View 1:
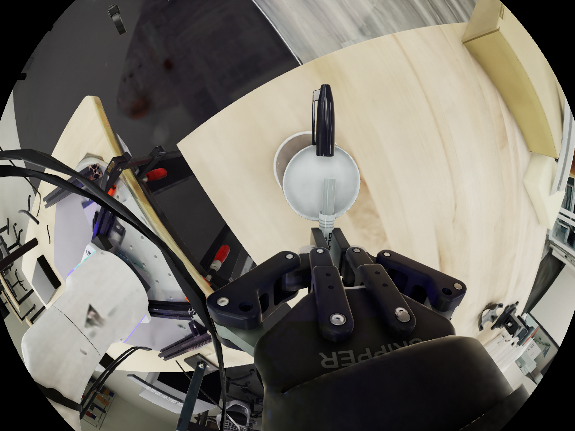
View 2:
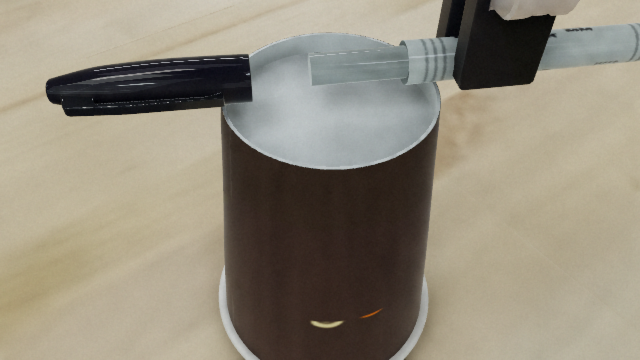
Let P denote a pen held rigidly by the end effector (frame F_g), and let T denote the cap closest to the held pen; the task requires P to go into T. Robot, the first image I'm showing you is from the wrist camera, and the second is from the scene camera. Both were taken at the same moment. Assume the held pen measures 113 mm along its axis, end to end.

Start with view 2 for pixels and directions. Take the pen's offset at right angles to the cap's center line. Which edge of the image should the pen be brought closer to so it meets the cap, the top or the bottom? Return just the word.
bottom
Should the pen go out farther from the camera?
No
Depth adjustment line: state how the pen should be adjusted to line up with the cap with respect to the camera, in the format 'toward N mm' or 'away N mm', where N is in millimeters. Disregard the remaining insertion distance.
toward 4.5 mm
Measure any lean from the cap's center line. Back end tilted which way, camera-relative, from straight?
Toward the camera.
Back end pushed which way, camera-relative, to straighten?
Away from the camera.
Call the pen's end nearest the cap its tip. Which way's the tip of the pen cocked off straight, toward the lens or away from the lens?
Away
